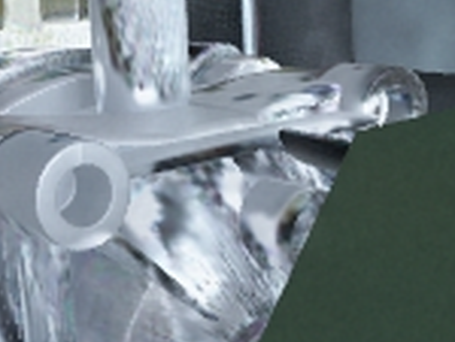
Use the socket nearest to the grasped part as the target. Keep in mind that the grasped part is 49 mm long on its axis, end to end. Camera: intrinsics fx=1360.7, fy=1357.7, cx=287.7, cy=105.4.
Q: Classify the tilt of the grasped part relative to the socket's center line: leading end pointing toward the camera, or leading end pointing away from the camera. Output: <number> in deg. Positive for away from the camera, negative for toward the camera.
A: +7
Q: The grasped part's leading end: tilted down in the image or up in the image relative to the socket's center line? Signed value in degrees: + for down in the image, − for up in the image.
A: -2
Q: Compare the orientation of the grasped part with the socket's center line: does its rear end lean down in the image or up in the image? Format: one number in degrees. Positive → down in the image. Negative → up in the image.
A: +2
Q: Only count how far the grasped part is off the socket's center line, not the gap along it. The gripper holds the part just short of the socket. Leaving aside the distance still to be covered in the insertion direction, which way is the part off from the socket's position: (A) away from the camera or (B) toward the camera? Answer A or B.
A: A
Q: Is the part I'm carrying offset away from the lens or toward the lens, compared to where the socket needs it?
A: It's offset away from the lens.
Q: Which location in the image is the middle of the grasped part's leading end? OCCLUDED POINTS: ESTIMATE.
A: (293, 145)
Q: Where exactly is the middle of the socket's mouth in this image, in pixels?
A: (85, 195)
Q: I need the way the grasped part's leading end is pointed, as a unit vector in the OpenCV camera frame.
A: [-0.55, -0.11, 0.83]
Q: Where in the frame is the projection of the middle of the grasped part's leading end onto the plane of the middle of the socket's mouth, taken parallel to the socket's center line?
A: (204, 129)
